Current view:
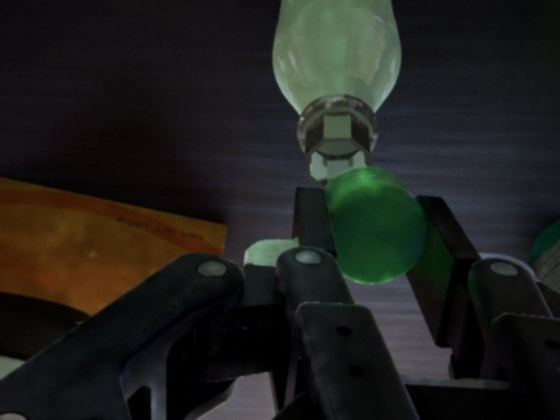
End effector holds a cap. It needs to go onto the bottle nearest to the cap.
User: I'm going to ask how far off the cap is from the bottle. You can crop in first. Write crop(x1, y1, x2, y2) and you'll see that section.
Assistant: crop(210, 100, 480, 370)
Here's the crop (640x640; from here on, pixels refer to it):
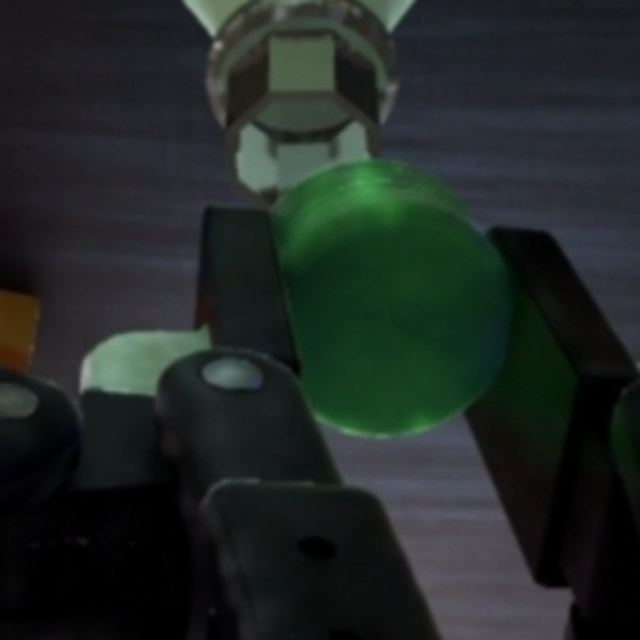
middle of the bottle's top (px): (302, 155)
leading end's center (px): (362, 267)
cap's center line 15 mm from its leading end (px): (387, 315)
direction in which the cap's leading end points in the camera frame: [-0.05, -0.32, 0.95]
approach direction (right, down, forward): [0.06, -0.63, 0.78]
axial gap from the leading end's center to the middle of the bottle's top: 25.9 mm
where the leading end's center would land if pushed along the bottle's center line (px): (354, 135)
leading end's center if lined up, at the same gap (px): (304, 288)
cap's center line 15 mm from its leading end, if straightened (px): (367, 359)
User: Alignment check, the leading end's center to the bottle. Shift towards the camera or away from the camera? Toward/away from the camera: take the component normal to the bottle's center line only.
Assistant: away
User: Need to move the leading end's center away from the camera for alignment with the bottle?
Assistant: yes
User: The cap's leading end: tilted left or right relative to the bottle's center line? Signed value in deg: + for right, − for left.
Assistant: -8
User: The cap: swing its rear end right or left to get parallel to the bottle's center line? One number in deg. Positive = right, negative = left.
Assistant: -8
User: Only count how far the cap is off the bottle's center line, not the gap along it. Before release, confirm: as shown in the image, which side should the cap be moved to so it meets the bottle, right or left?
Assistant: Left
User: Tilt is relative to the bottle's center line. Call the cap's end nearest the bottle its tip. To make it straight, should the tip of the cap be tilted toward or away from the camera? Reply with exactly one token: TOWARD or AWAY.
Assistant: TOWARD
